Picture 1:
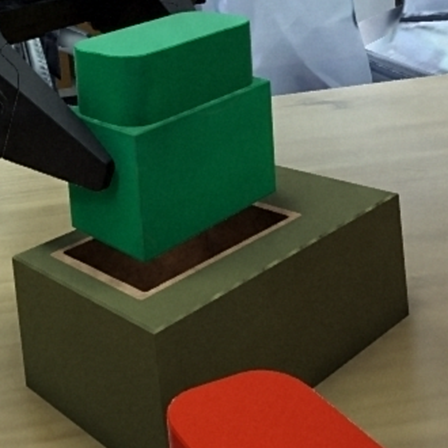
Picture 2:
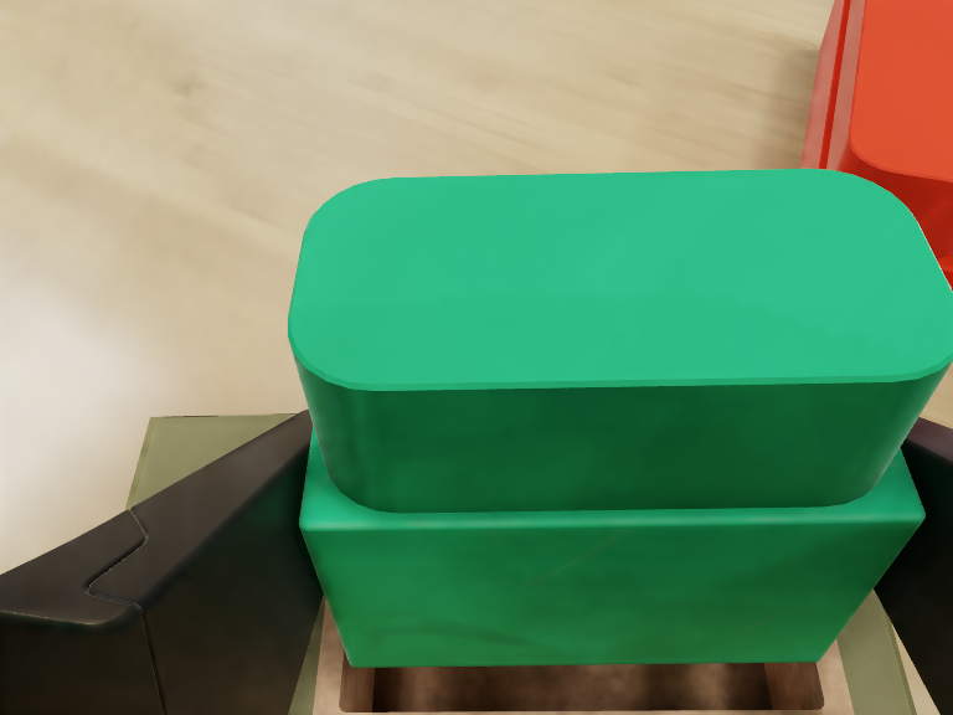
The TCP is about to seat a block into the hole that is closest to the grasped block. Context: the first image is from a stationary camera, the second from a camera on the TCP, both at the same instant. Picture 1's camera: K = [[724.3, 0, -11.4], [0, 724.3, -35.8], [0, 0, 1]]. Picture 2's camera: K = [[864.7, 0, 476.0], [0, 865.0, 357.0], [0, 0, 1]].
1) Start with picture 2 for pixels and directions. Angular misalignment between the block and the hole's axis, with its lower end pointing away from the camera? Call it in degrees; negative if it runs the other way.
-4

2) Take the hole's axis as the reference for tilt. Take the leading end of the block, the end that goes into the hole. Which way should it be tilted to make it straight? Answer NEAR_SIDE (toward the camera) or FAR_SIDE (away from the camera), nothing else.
FAR_SIDE

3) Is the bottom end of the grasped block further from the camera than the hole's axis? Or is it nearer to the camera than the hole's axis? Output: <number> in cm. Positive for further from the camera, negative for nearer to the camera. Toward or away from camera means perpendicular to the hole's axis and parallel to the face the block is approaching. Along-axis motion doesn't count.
+0.08

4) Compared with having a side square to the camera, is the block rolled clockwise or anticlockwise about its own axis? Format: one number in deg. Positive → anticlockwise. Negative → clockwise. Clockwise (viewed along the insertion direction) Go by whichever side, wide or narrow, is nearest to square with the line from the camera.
+11

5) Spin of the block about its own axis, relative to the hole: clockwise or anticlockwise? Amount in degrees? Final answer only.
Anticlockwise, 1°

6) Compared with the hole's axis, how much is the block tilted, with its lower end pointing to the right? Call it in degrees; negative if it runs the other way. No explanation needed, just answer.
-1

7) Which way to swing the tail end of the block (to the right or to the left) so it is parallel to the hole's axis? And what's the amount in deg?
Left, 1°

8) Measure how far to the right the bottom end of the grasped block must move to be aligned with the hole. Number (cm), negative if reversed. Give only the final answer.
-0.03
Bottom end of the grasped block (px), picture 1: (176, 208)
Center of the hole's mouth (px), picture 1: (178, 234)
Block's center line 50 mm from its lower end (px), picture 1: (165, 57)
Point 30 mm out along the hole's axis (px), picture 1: (168, 143)
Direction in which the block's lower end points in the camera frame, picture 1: [0.10, 0.99, 0.12]
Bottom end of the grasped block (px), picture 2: (575, 557)
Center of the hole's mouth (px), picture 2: (571, 586)
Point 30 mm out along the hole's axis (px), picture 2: (579, 495)
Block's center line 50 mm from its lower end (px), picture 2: (606, 324)
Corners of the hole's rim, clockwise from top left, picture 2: (360, 484), (774, 476), (826, 709), (338, 712)
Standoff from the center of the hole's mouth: 0.90 cm
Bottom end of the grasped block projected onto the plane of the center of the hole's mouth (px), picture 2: (573, 581)
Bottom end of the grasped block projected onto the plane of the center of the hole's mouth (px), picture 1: (179, 235)

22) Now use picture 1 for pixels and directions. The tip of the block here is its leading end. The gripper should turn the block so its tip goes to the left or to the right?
So the tip goes to the right.

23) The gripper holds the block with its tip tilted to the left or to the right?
The tip is tilted to the left.

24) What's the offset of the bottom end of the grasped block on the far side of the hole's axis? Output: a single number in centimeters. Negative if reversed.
-0.08

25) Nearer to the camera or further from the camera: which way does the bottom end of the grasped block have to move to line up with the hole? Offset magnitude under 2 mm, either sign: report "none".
none
